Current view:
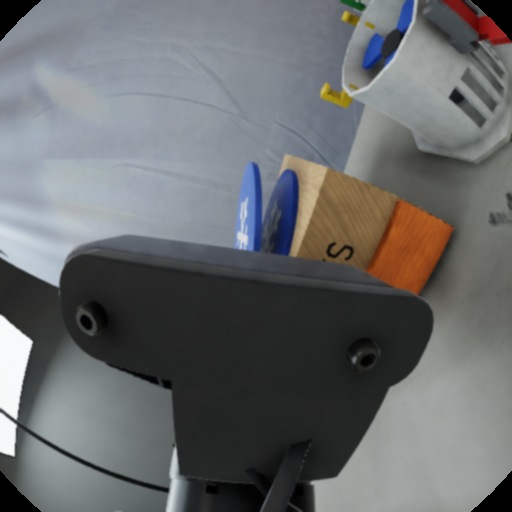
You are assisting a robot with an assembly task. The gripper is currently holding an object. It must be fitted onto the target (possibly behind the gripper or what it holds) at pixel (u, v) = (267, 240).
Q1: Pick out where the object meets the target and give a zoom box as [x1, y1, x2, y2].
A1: [120, 120, 380, 380]
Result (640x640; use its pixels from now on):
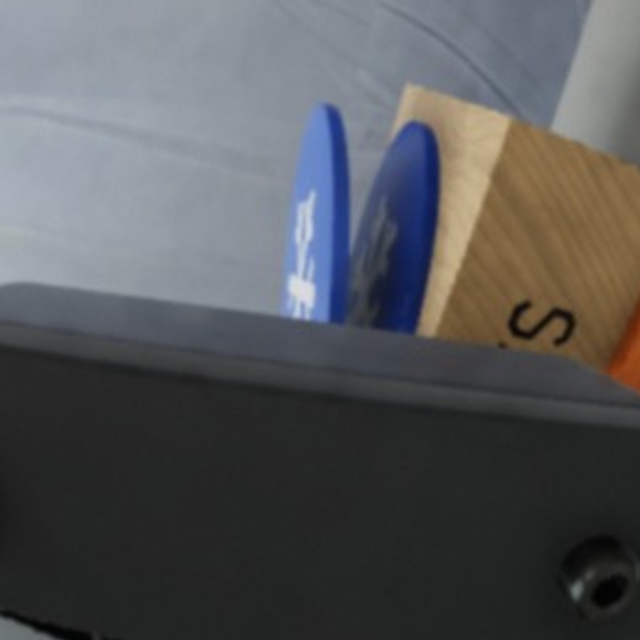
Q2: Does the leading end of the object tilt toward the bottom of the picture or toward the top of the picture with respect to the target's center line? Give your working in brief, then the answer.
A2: Leading end at (311, 289)
10 mm back along its center line: (286, 288)
If it were straight, that would be at (287, 284)
The difference has a component of 4.0 px toward the bottom of the picture
At about 2.47 px/mm, that's 4.0 / 2.47 = 1.6 mm
Its back end leans asin(1.6 / 10) = 9° that way, so its leading end points toward the top of the picture
Answer: Up
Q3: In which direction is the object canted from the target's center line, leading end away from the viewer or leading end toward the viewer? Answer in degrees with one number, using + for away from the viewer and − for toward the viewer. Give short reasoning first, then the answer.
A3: If it were straight, the object would be seen about 86° from end-on
It's seen about 82° from end-on
Its back end leans 86 - 82 = 4° toward the viewer, so its leading end points away from the viewer
Answer: 4
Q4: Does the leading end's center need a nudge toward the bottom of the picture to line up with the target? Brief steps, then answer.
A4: Leading end at (311, 289), target at (362, 297)
Gap along the axis ≈ 21.4 mm
Pushed straight on, it lands at (362, 301)
Its miss has a component of 4.4 px toward the bottom of the picture
Scale that way ≈ 2.43 px/mm
Offset = 4.4 / 2.43 = 1.8 mm
Answer: No
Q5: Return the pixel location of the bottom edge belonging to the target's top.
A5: (322, 468)
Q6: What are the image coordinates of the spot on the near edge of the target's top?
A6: (405, 306)
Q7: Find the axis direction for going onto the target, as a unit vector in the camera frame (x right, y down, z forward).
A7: [0.97, 0.22, 0.13]
